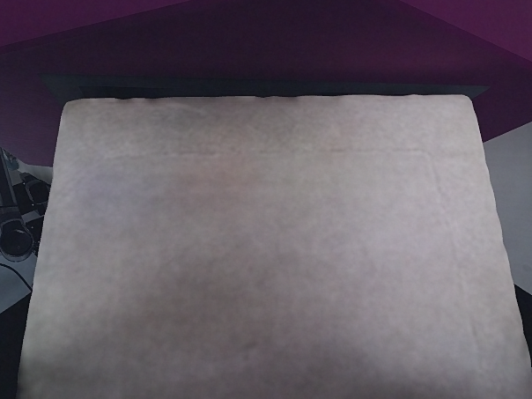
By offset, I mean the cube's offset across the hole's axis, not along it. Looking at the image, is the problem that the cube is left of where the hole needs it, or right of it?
It's right of it.
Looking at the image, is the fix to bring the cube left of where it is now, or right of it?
The fix is to bring it left.
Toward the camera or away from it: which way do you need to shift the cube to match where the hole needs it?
Away
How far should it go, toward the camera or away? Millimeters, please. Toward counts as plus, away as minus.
-11.8 mm
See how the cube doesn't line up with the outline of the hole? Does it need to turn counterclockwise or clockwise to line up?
clockwise
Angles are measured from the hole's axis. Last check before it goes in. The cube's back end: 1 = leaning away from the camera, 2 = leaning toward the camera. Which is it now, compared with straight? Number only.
2
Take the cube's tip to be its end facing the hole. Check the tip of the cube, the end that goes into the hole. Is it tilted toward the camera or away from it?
Away from it
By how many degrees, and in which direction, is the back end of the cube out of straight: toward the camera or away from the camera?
16°, toward the camera
